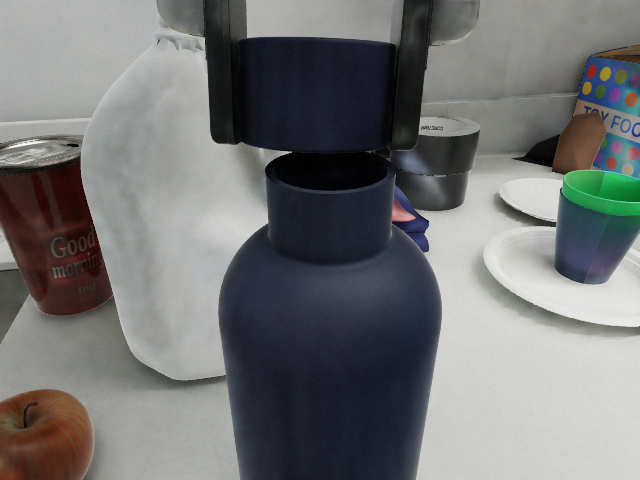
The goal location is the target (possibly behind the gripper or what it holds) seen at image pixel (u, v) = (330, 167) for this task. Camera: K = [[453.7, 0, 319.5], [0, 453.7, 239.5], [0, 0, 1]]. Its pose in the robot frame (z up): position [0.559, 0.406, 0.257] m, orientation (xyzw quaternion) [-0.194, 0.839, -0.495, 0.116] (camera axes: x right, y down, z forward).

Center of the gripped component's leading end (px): [315, 141]
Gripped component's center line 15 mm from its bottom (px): [316, 87]
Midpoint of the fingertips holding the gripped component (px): [314, 150]
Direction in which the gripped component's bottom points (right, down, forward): [-0.03, 0.94, 0.34]
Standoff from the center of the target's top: 5.5 mm
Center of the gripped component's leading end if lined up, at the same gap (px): [330, 148]
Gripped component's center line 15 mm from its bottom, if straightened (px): [314, 87]

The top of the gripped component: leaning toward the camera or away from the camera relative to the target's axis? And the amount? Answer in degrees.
9° away

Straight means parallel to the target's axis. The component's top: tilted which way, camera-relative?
Away from the camera.

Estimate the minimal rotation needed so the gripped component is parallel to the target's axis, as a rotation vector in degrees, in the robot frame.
[-9, -2, 0]

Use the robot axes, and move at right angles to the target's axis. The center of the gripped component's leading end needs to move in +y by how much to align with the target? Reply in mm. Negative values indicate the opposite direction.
3.9

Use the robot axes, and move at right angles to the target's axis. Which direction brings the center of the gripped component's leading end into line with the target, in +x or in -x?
-x

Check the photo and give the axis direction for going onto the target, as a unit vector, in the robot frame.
[0.00, 0.00, -1.00]

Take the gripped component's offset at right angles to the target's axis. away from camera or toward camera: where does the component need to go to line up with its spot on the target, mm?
toward camera, 6.5 mm

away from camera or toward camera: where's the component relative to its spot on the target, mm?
away from camera, 6.5 mm

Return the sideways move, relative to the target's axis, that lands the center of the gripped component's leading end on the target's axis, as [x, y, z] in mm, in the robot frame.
[-6.7, 3.9, 0.0]
